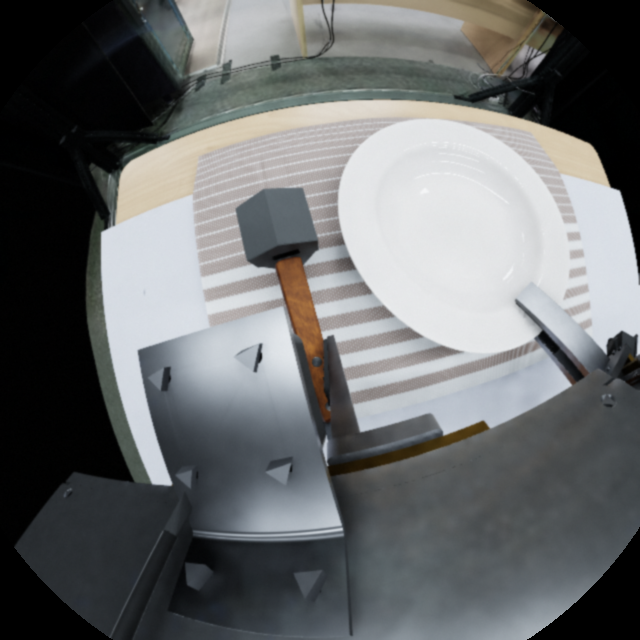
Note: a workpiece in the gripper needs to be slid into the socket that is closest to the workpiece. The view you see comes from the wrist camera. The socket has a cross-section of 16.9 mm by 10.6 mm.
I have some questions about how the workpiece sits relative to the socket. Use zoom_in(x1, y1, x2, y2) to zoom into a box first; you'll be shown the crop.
zoom_in(220, 200, 360, 340)
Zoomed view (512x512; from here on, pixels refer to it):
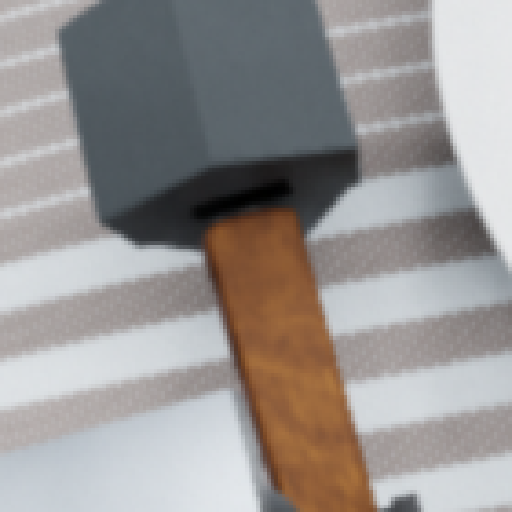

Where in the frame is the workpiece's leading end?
(244, 220)

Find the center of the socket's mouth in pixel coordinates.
(238, 201)

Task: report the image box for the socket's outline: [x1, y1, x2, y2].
[188, 181, 292, 220]

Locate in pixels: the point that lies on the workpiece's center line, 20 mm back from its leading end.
(277, 338)

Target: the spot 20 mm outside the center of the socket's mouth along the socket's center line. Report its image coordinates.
(270, 322)

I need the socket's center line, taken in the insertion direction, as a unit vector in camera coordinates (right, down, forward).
[-0.26, -0.96, -0.03]

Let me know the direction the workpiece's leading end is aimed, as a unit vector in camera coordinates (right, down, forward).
[-0.28, -0.96, -0.01]

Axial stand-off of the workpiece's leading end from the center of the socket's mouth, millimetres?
3 mm

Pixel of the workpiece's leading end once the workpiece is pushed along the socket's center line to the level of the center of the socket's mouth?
(240, 204)

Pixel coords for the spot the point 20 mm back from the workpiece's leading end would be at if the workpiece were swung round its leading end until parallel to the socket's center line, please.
(276, 339)

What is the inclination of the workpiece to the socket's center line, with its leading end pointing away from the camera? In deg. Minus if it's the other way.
1

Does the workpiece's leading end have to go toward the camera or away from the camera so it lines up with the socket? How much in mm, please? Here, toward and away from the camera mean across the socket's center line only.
Unclear from this view: somewhere between 7 mm toward and 3 mm away. I'd look again from closer, or from another side.

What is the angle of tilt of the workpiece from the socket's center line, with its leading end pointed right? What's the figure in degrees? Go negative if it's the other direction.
-1
